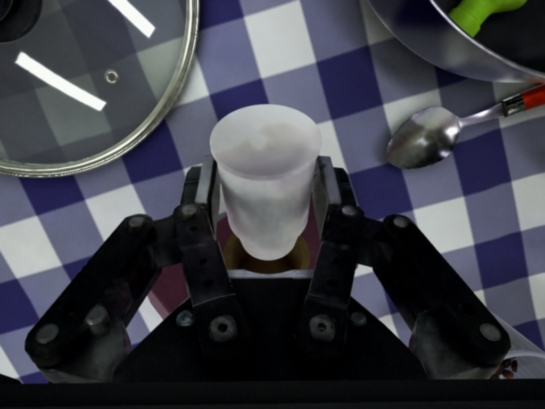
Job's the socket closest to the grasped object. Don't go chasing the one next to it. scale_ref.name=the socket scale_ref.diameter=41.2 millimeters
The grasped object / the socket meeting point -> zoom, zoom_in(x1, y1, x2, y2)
zoom_in(130, 90, 410, 370)
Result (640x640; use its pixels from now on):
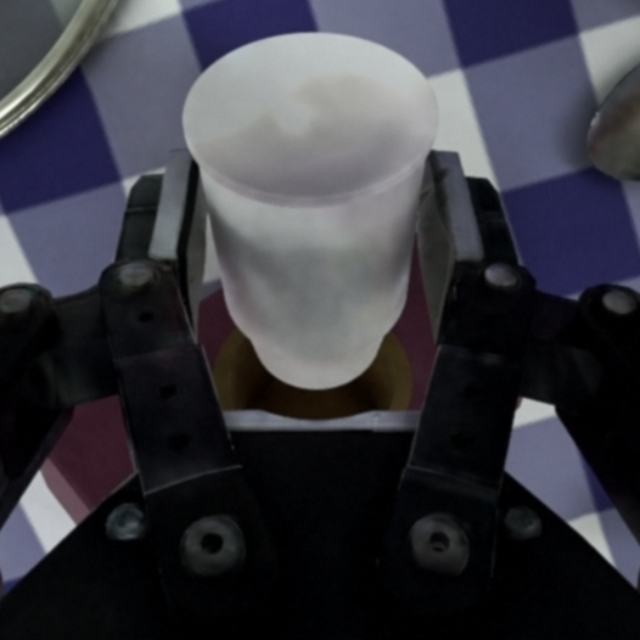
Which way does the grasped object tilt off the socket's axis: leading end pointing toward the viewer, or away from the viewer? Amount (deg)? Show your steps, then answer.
If it were straight, the grasped object would be seen about 35° from end-on
It's seen about 36° from end-on
Its back end leans 36 - 35 = 1° away from the viewer, so its leading end points toward the viewer
Final answer: 1° toward
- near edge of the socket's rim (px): (310, 452)
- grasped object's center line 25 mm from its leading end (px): (315, 272)
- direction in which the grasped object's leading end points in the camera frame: [0.01, 0.66, 0.75]
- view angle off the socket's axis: 33°
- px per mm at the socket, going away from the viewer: 3.4
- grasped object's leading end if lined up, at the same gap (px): (313, 340)
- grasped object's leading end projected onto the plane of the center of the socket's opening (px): (316, 378)
